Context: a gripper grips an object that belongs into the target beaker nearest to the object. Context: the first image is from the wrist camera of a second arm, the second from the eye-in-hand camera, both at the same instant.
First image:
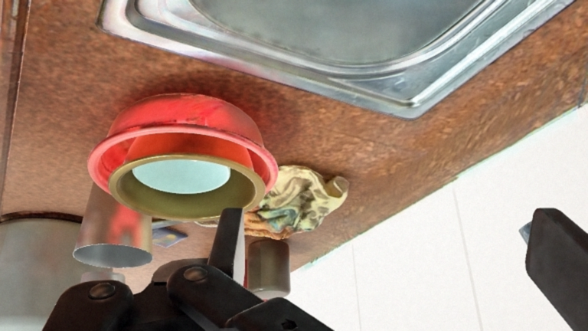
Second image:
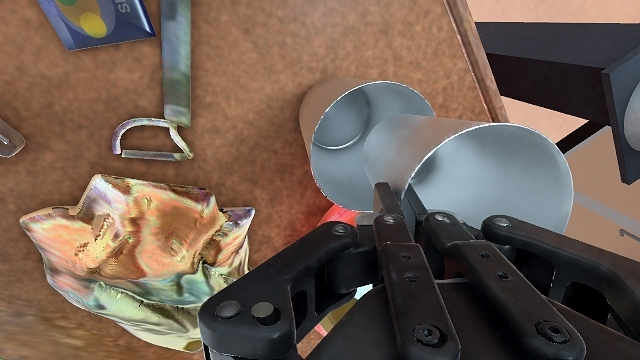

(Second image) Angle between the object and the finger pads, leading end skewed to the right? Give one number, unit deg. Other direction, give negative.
-6

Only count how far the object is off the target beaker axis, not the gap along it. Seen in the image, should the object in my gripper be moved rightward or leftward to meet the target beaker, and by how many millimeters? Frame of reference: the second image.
Leftward, 7.4 mm

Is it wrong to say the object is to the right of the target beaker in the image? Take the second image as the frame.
No

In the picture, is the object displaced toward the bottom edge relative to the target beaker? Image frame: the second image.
No

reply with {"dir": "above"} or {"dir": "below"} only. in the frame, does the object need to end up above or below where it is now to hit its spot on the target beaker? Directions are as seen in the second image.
{"dir": "below"}

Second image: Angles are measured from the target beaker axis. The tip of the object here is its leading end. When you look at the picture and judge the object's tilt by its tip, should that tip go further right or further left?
The tip should go further left.

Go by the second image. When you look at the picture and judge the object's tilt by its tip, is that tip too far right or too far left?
The tip is too far right.

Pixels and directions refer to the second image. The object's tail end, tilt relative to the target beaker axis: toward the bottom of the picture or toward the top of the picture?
up

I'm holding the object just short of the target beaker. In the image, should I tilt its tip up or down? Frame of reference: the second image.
Up
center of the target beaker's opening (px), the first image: [113, 256]
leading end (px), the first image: [104, 273]
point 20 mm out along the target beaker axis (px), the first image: [112, 270]
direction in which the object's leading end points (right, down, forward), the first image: [0.00, -0.95, 0.32]
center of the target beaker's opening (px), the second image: [376, 151]
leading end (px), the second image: [399, 152]
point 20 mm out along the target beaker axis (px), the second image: [386, 160]
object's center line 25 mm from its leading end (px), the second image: [410, 161]
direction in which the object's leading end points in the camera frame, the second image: [-0.11, -0.30, 0.95]
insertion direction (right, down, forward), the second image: [-0.23, -0.40, 0.89]
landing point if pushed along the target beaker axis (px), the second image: [385, 142]
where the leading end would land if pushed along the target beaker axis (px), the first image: [106, 256]
